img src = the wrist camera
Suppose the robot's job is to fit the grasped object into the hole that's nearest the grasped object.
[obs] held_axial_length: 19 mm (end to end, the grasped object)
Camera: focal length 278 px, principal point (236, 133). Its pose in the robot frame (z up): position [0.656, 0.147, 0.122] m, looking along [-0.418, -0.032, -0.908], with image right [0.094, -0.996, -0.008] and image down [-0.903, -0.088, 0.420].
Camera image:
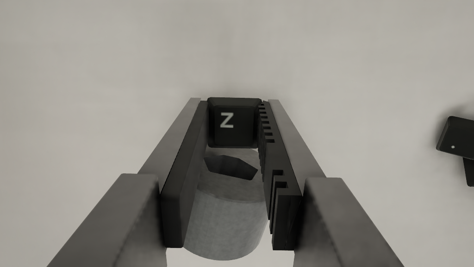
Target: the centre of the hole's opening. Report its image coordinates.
(230, 165)
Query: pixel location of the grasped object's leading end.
(233, 149)
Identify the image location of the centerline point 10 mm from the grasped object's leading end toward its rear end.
(234, 123)
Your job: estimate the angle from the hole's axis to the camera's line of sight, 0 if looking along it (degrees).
59
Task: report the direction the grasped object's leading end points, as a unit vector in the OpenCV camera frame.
[-0.02, 0.92, 0.39]
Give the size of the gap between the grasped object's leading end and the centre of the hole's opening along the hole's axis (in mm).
2.8
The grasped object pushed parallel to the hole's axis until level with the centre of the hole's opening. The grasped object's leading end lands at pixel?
(231, 156)
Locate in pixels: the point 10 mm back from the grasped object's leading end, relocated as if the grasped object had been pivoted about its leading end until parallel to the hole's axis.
(240, 124)
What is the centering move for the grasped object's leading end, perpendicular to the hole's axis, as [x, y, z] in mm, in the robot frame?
[0.0, 0.1, 6.3]
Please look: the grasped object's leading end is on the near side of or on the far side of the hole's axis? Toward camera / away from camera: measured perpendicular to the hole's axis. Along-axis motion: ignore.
far side
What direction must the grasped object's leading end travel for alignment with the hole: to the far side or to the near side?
near side
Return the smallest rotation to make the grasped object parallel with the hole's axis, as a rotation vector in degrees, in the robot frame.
[0, -2, -13]
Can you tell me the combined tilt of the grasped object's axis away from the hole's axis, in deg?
13
